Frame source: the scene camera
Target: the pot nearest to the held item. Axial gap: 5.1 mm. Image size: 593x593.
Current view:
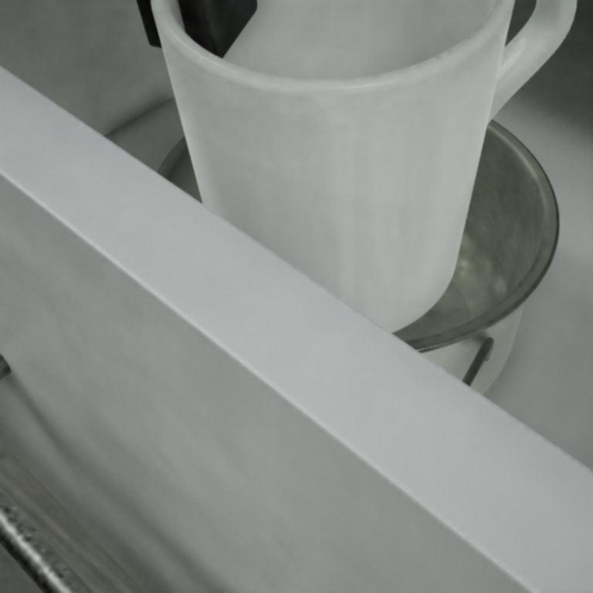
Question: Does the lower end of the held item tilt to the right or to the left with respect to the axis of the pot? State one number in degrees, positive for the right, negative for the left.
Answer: 1.9
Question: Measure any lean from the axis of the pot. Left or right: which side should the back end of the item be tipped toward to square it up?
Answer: Right
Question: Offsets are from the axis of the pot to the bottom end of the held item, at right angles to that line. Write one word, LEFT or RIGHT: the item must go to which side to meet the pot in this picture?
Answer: RIGHT
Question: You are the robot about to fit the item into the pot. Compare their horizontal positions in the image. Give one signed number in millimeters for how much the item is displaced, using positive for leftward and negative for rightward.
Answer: +3.6 mm
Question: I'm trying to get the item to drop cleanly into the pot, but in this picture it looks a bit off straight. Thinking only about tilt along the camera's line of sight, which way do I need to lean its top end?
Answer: Away from the camera
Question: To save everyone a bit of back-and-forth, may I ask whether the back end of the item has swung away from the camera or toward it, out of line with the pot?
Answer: Toward
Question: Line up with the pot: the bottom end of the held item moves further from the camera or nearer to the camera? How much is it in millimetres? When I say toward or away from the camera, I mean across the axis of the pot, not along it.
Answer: Further, 26.7 mm
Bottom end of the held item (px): [336, 246]
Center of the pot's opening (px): [351, 196]
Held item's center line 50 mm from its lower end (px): [334, 102]
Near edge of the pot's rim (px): [346, 344]
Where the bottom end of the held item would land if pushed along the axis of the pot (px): [336, 259]
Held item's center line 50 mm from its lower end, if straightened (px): [341, 90]
